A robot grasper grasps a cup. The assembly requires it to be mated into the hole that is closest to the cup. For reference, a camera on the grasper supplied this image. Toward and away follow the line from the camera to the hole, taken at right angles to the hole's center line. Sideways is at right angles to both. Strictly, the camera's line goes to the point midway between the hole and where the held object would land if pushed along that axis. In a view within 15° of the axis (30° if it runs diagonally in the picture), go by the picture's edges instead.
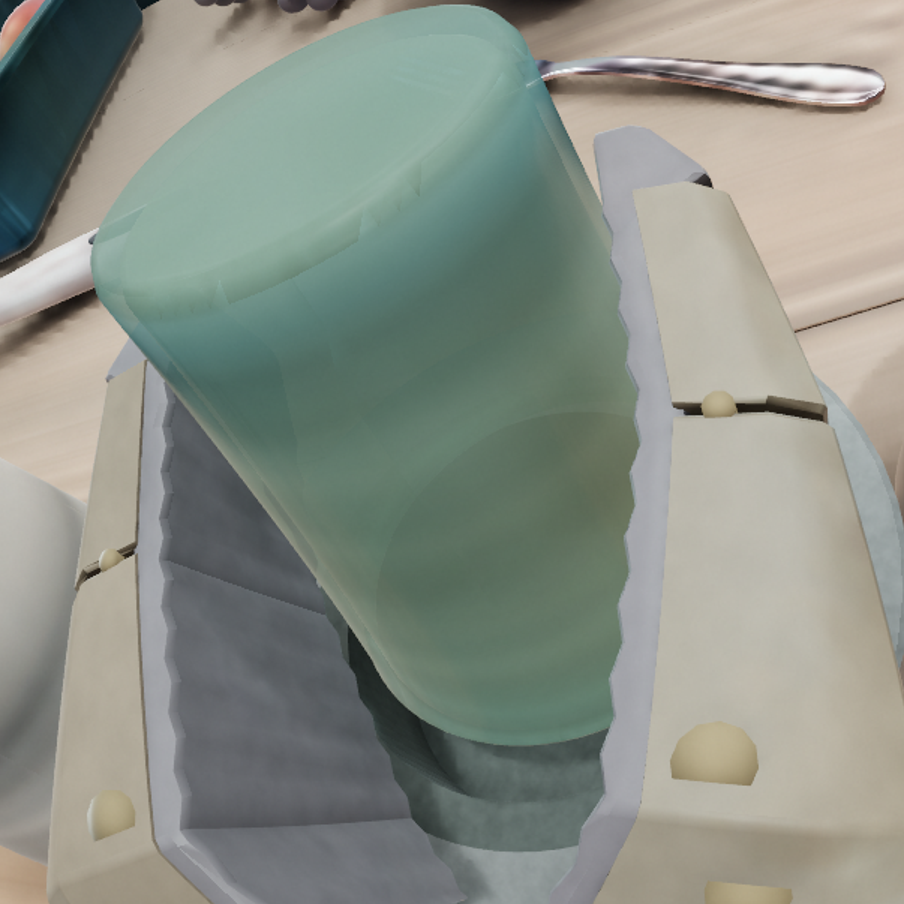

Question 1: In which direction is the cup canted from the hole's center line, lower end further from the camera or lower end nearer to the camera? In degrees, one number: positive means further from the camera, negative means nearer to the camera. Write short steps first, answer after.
If it were straight, the cup would be seen about 33° from end-on
It's seen about 40° from end-on
Its top leans 40 - 33 = 7° further from the camera, so its lower end points nearer to the camera
Answer: -7
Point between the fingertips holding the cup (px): (411, 249)
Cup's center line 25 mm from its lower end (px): (494, 461)
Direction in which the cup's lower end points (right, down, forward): [0.43, 0.72, 0.55]
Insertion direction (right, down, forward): [0.44, 0.63, 0.64]
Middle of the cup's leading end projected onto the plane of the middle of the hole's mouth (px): (565, 568)
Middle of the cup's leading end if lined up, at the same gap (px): (521, 576)
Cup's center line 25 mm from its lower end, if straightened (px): (494, 479)
